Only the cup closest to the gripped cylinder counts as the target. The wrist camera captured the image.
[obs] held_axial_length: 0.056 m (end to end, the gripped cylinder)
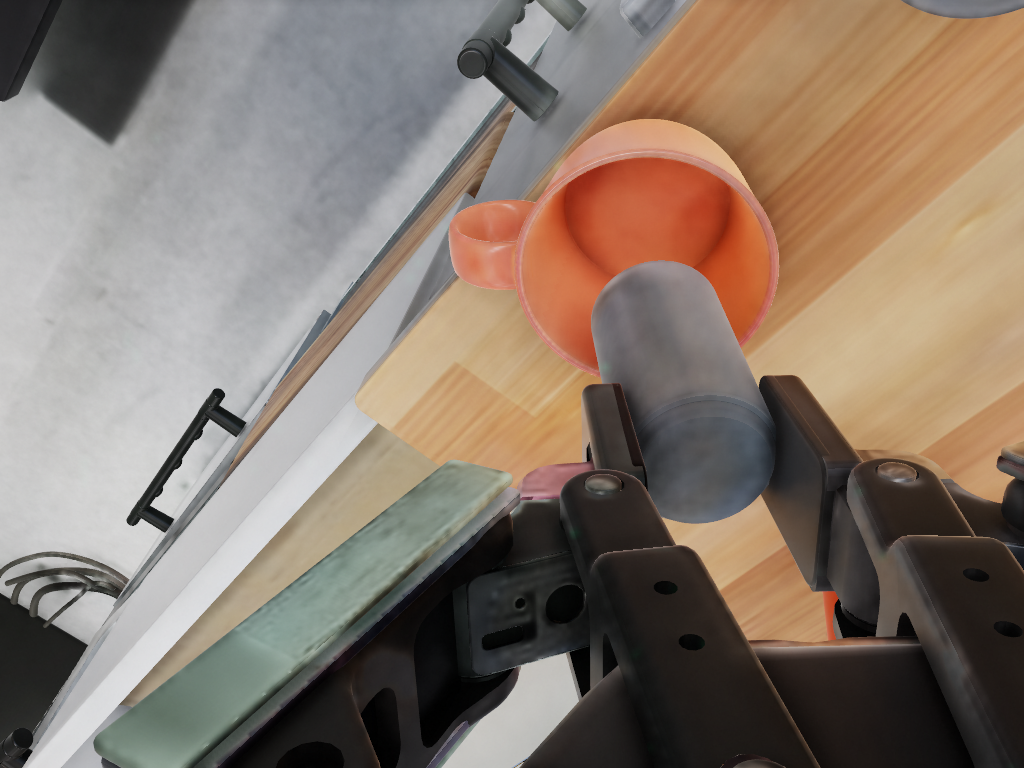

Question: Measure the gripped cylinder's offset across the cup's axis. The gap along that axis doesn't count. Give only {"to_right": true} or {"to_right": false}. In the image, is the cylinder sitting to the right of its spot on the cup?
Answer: {"to_right": true}
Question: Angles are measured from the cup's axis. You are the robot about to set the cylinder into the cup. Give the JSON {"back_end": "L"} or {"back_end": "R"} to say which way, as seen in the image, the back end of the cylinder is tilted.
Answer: {"back_end": "R"}
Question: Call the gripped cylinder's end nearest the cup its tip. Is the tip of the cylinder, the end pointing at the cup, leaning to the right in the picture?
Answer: No
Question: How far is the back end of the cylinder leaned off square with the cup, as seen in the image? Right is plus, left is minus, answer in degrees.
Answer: 9°
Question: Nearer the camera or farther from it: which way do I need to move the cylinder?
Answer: Nearer the camera.
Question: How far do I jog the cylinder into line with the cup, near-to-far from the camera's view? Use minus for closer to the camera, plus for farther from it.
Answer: -6 mm
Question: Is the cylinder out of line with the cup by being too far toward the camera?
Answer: No
